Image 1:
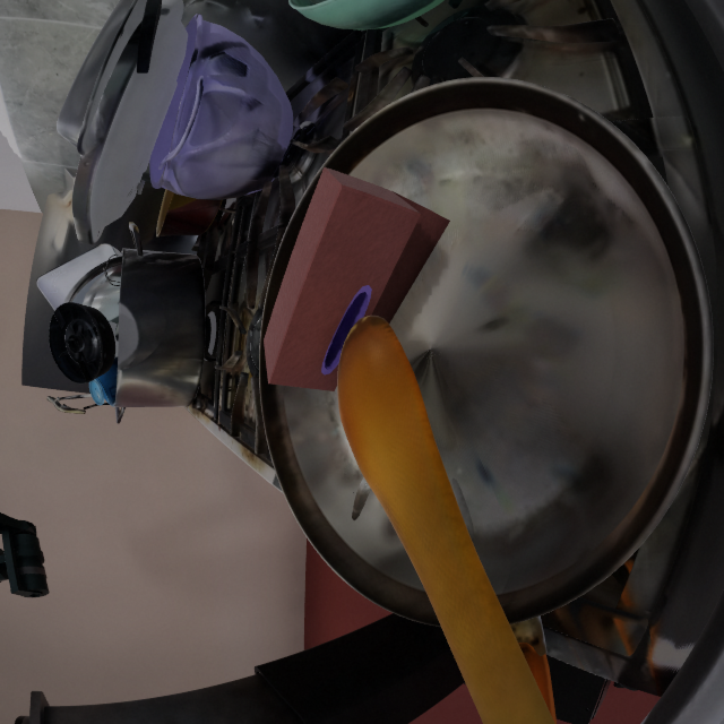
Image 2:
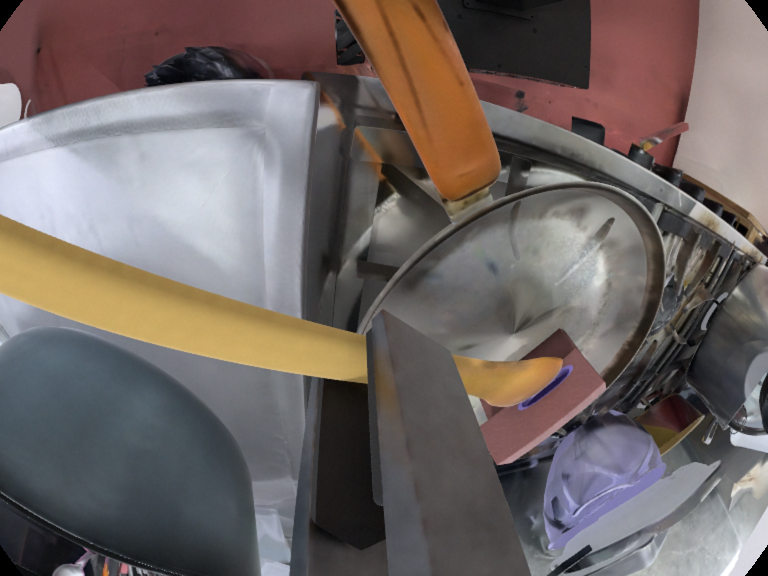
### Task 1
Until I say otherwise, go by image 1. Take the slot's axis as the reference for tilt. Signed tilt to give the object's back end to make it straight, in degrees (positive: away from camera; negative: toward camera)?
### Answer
+8°
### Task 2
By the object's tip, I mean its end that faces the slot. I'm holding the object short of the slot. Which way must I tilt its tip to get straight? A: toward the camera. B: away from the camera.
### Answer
A
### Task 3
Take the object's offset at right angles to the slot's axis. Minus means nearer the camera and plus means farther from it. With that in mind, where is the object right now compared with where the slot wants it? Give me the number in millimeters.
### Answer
+2 mm
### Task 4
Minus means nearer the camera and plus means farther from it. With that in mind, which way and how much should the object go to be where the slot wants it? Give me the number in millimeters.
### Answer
-2 mm
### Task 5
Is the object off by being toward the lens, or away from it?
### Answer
Away from the lens, 2 mm.
